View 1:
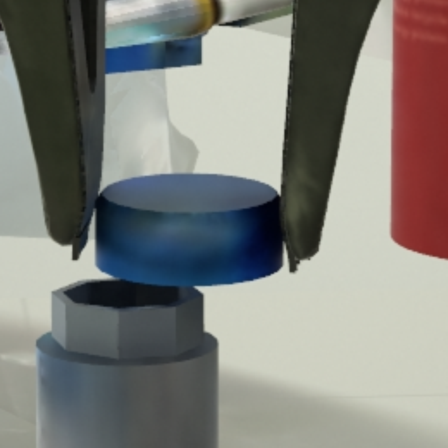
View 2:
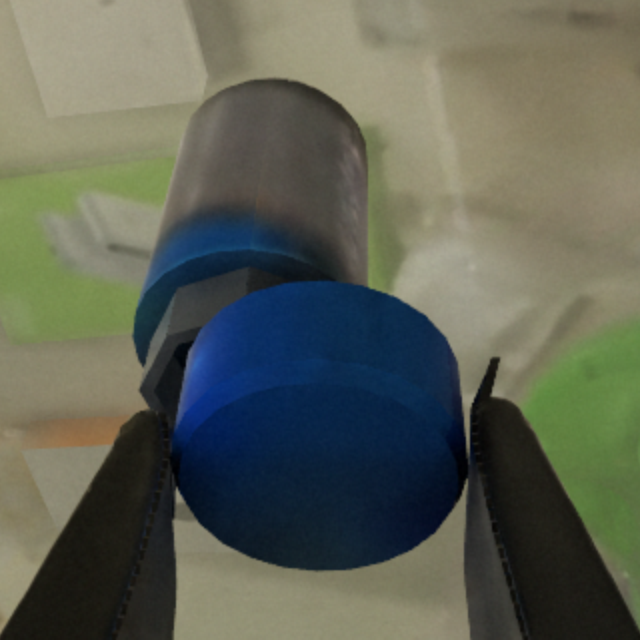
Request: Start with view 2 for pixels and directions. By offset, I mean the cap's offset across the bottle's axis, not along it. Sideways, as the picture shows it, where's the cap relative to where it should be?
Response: Too far right
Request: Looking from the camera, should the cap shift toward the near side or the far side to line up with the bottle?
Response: Far side
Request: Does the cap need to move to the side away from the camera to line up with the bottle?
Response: Yes
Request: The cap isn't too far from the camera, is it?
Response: No, it isn't.
